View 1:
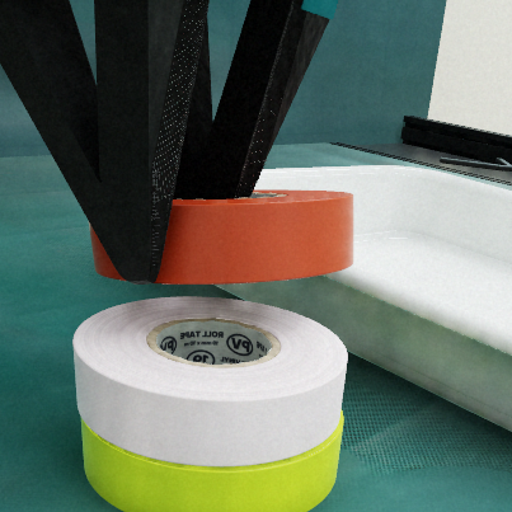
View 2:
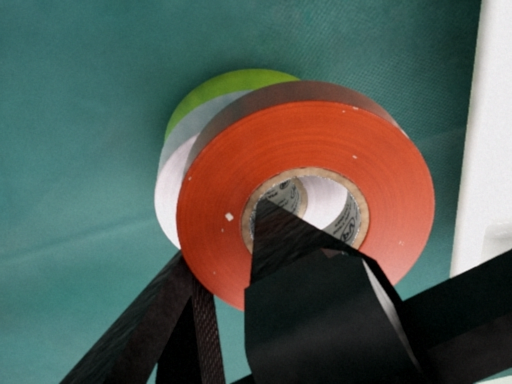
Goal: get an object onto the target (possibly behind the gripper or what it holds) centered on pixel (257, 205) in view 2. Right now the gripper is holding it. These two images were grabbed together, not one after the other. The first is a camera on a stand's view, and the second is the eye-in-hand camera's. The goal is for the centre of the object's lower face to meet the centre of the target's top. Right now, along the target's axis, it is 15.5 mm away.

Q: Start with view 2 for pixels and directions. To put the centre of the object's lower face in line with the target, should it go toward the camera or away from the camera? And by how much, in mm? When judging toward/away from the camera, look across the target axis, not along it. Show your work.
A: View 2: leading end at (297, 193), target at (257, 205)
View 1: leading end at (227, 264), target at (214, 340)
Let g be the gap along the axis, d the offset away from view 2's camera, and s the offset to the right in view 2
s ≈ 14.4 mm
In view 2 it looks -2.5 mm out along the axis: 0.66 g + 0.75 d - 0.05 s = -2.5
In view 1 it looks 22.2 mm out along the axis: 0.93 g - 0.3 d + 0.2 s = 22.2
Solving: g = 15.6 mm, d = -16.1 mm
Answer: 16.1 mm away

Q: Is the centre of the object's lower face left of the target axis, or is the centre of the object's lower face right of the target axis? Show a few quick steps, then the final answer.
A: Leading end at (297, 193), target at (257, 205)
Gap along the axis ≈ 15.5 mm
Pushed straight on, it lands at (292, 165)
Its miss has a component of 39.9 px right
Scale that way ≈ 2.77 px/mm
Offset = 39.9 / 2.77 = 14.4 mm
Answer: Right

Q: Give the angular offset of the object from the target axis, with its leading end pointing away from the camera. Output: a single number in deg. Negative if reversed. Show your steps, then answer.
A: Leading end at (297, 193)
10 mm back along its center line: (301, 209)
If it were straight, that would be at (302, 214)
The difference has a component of 4.4 px toward the camera
At about 2.39 px/mm, that's 4.4 / 2.39 = 1.8 mm
Its rear end leans asin(1.8 / 10) = 10° that way, so its leading end points away from the camera
Answer: 10
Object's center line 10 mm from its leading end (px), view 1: (224, 228)
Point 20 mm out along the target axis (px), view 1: (216, 269)
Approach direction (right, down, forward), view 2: [-0.07, -0.63, 0.77]
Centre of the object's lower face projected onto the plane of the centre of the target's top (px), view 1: (224, 315)
